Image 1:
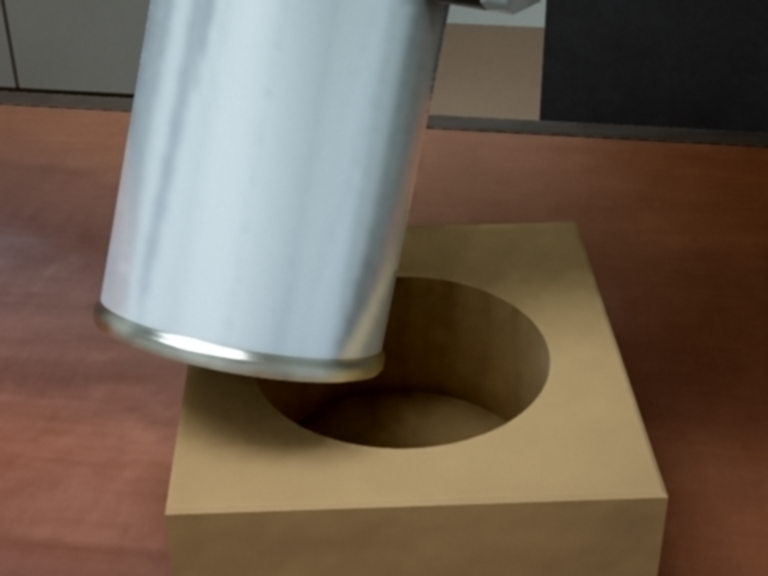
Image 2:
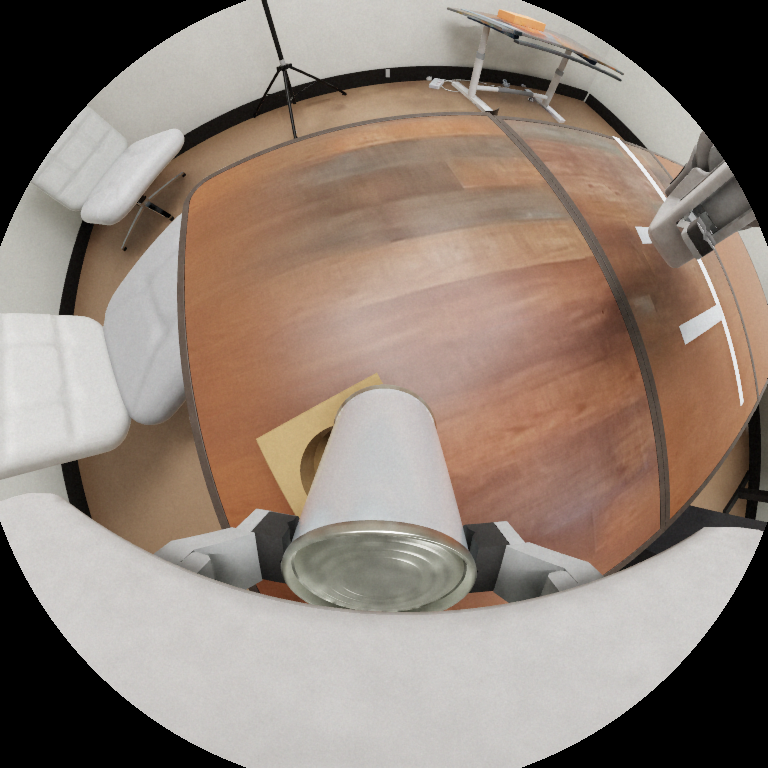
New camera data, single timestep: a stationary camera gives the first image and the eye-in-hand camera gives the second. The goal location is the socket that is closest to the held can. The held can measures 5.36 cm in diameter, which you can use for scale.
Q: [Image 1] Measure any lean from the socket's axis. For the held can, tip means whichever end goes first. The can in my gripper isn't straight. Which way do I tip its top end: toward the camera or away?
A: Toward the camera.
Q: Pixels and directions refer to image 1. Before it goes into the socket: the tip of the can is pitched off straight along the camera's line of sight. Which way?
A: Toward the lens
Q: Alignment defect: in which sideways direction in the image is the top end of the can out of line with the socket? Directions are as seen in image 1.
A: Right
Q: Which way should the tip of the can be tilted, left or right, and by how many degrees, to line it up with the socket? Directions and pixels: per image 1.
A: Right, 13 degrees
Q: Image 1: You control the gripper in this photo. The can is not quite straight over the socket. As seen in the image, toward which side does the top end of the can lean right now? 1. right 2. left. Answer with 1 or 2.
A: 1
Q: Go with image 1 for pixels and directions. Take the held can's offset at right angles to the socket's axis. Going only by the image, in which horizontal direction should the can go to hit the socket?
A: Rightward
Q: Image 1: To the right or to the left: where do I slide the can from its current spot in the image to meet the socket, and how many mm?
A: To the right, 31 mm
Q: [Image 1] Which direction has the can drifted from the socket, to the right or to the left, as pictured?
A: It has drifted to the left.
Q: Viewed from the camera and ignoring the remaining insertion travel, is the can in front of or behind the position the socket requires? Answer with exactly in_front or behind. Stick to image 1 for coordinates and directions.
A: in_front
